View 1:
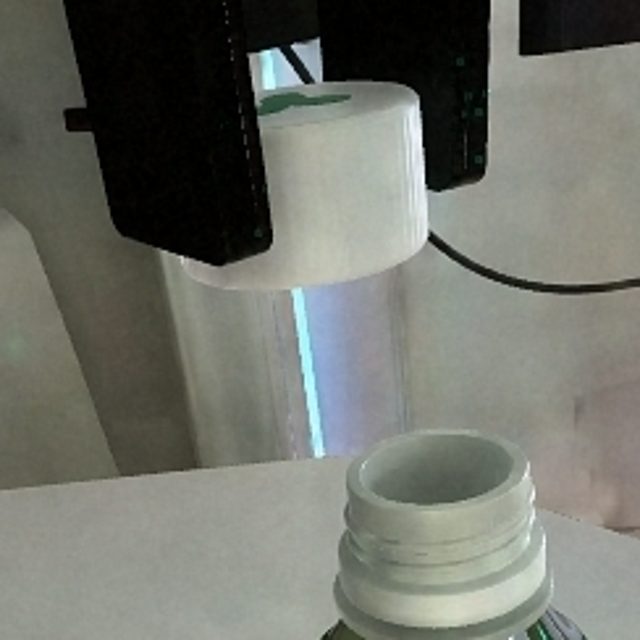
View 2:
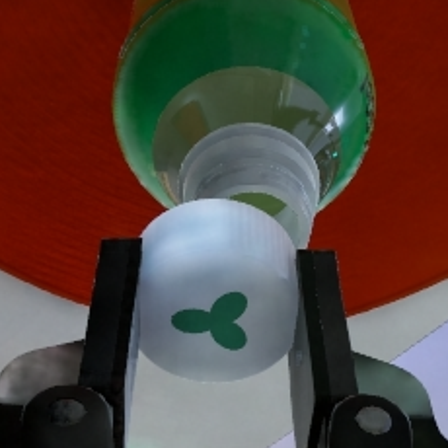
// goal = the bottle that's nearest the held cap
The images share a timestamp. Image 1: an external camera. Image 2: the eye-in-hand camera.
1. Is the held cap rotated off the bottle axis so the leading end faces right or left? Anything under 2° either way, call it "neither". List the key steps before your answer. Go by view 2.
Leading end at (215, 266)
10 mm back along its center line: (215, 299)
If it were straight, that would be at (215, 299)
The difference has a component of 0.0 px right
At about 5.68 px/mm, that's 0.0 / 5.68 = 0.0 mm
Its rear end leans asin(0.0 / 10) = 0° that way
=> neither
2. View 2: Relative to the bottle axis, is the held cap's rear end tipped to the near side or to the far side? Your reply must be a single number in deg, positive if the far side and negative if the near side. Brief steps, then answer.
If it were straight, the held cap would be seen about 36° from end-on
It's seen about 36° from end-on
Its rear end leans 36 - 36 = 0°
=> 0
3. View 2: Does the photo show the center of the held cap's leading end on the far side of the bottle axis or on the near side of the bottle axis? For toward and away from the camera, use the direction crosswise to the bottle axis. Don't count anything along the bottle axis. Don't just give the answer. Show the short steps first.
View 2: leading end at (215, 266), bottle at (252, 234)
View 1: leading end at (305, 253), bottle at (435, 466)
Let g be the gap along the axis, d the offset away from view 2's camera, and s the offset to the right in view 2
s ≈ -7.5 mm
In view 2 it looks 5.6 mm out along the axis: 0.56 g + 0.83 d + 0.03 s = 5.6
In view 1 it looks 26.8 mm out along the axis: 0.9 g - 0.28 d + 0.34 s = 26.8
Solving: g = 28.8 mm, d = -12.4 mm
=> near side
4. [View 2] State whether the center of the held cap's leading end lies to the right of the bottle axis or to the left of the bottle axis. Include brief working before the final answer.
Leading end at (215, 266), bottle at (252, 234)
Gap along the axis ≈ 28.7 mm
Pushed straight on, it lands at (215, 184)
Its miss has a component of 35.5 px left
Scale that way ≈ 4.74 px/mm
Offset = 35.5 / 4.74 = 7.5 mm
=> left
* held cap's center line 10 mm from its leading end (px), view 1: (294, 164)
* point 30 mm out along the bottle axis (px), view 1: (422, 236)
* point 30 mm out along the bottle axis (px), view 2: (256, 322)
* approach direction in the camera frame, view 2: [-0.07, -0.62, 0.78]
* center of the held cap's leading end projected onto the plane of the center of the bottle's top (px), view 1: (332, 467)
